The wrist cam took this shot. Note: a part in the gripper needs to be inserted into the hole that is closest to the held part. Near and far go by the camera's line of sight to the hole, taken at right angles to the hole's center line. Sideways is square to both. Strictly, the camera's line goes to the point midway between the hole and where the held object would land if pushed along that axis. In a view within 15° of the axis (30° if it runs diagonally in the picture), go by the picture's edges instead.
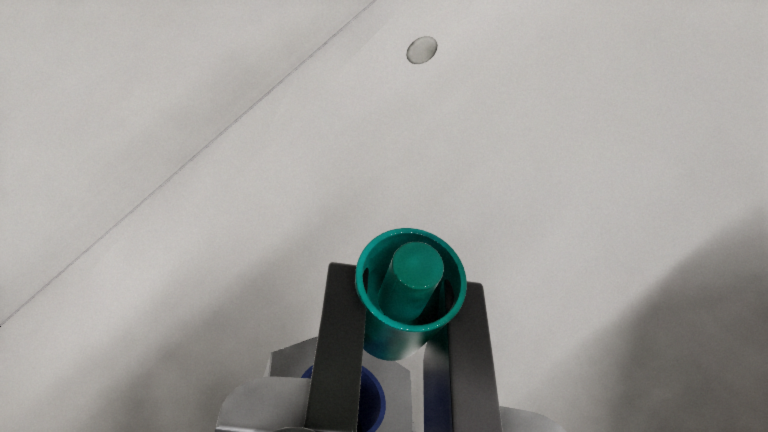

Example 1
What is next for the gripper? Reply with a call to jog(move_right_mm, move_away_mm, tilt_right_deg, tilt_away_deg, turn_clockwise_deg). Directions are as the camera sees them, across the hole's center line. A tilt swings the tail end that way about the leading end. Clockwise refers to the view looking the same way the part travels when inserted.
jog(-1.9, -0.5, 1, 15, 0)
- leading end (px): (389, 323)
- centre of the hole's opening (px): (341, 399)
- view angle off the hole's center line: 30°
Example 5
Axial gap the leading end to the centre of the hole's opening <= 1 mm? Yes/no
no
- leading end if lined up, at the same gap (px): (380, 321)
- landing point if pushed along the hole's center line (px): (349, 401)
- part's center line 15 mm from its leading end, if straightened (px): (412, 279)
